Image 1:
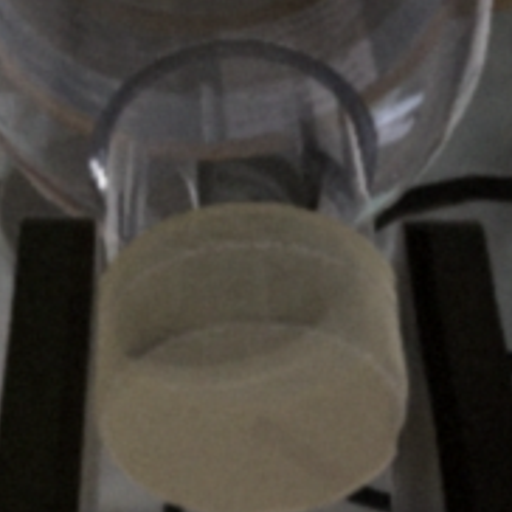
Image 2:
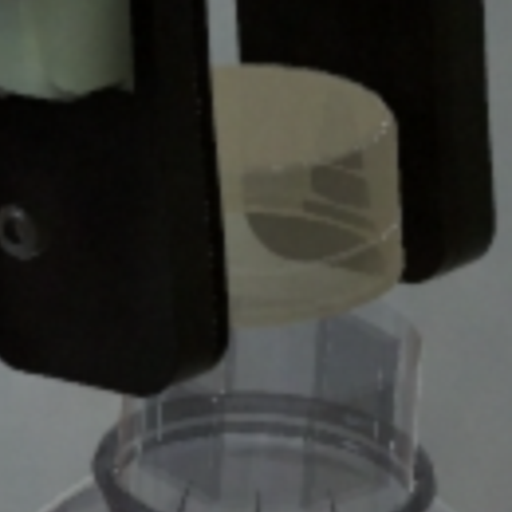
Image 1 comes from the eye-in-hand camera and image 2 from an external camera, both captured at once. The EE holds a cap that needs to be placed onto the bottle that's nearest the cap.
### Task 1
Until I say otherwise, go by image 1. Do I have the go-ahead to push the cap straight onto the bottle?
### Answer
No. Swing the cap's rear end 5° nearer to the camera, pivoting on its leading end. Shift the cap 4.1 mm nearer to the camera. Then guide it straight on.

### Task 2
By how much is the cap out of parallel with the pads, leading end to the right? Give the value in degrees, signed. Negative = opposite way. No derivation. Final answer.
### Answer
0
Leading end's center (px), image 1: (246, 314)
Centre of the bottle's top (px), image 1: (238, 234)
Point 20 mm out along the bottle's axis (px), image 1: (250, 384)
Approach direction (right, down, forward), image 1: [0.03, -0.58, 0.81]
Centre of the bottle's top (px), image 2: (272, 352)
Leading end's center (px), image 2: (235, 266)
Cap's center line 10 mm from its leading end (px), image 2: (234, 153)
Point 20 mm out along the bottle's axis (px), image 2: (286, 132)
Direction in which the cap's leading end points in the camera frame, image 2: [0.04, 0.94, 0.35]
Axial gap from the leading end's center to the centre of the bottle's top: 6.5 mm
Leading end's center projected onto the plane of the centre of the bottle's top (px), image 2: (231, 337)
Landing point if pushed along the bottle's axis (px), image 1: (242, 268)
